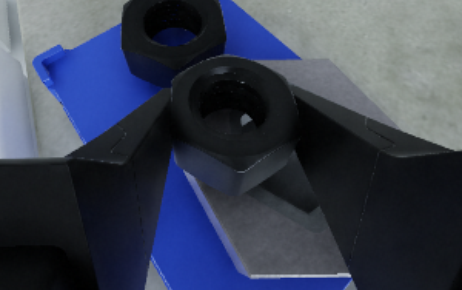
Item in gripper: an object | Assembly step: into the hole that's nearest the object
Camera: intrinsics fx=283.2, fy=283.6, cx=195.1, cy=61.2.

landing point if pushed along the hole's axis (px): (226, 140)
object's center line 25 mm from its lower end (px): (232, 102)
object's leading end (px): (227, 137)

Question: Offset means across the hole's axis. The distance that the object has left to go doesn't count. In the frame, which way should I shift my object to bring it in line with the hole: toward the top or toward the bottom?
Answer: bottom

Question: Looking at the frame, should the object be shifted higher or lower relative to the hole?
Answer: Lower
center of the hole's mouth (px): (298, 146)
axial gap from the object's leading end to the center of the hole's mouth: 4 mm
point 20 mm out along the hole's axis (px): (315, 129)

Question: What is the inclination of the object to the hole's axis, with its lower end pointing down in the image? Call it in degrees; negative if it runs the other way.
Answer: 9

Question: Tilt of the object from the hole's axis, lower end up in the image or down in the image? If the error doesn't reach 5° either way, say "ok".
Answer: down

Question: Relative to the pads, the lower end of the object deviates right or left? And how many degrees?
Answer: 0°
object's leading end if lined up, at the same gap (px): (301, 143)
